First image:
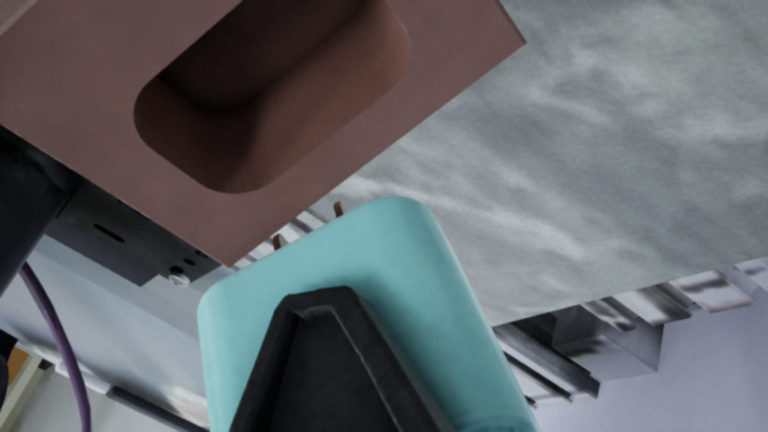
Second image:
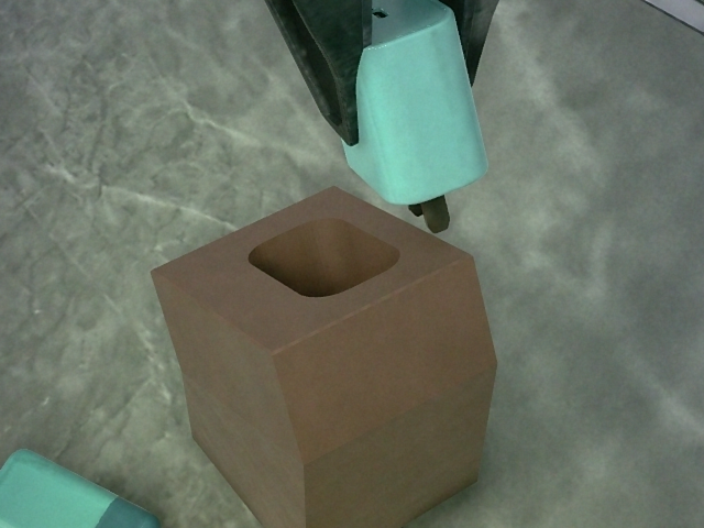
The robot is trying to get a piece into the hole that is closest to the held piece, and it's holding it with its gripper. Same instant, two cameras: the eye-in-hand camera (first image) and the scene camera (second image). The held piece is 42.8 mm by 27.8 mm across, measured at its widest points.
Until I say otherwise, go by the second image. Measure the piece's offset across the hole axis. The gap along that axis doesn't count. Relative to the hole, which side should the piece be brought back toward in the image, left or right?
Left
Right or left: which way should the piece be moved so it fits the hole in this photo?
left
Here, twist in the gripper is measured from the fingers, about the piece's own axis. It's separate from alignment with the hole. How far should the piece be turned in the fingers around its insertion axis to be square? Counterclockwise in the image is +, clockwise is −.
11°
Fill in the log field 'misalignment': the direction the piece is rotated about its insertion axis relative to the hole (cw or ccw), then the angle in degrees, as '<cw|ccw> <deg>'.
cw 11
